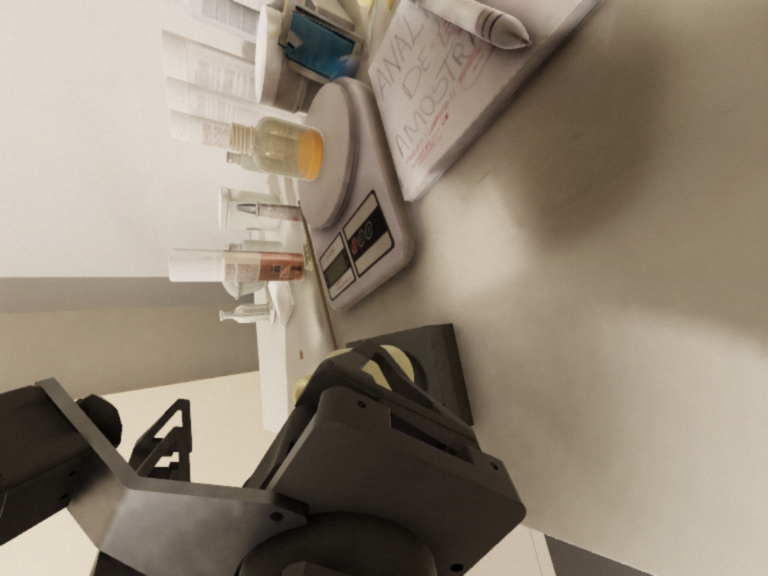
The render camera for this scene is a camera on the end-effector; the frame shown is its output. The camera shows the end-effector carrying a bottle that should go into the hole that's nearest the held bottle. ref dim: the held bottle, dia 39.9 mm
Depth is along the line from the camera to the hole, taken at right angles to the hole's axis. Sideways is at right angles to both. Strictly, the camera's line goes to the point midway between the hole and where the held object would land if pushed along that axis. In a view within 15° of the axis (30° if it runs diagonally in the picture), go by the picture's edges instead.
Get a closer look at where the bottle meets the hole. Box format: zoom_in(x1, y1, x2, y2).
zoom_in(330, 340, 470, 480)
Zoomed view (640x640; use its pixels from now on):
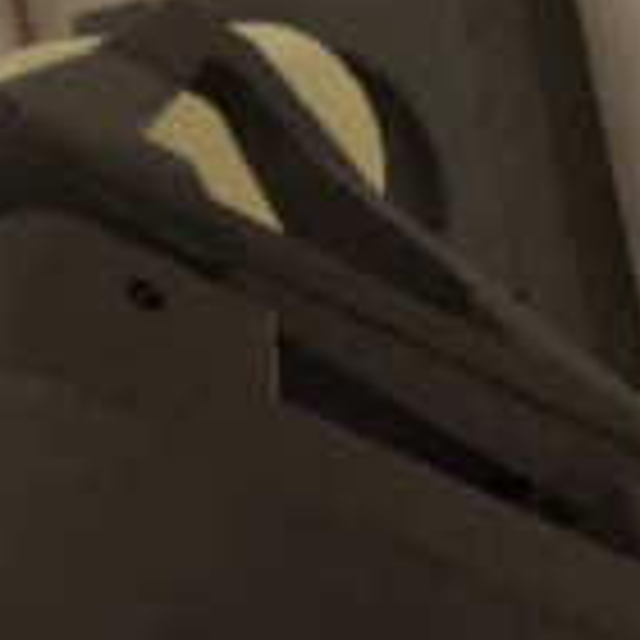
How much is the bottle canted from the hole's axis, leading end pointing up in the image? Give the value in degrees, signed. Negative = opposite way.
-1
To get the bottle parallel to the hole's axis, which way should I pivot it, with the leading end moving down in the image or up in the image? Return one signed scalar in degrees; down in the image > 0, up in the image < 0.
-1
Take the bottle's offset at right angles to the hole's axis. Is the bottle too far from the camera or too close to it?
Too far from the camera, by 2 mm.
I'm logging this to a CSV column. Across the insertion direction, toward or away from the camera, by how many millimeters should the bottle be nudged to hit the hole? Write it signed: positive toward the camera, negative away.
2
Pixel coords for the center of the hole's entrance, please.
(312, 195)
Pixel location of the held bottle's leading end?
(271, 159)
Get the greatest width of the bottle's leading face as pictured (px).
276 px
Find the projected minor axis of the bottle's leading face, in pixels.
218 px
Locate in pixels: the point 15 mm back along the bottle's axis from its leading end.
(212, 173)
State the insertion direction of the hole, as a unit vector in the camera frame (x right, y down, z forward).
[0.57, 0.08, 0.82]
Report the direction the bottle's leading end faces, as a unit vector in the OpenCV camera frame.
[0.57, 0.10, 0.82]
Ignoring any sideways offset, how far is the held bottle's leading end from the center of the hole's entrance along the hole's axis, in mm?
5 mm
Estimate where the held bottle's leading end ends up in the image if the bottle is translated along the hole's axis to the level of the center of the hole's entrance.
(291, 154)
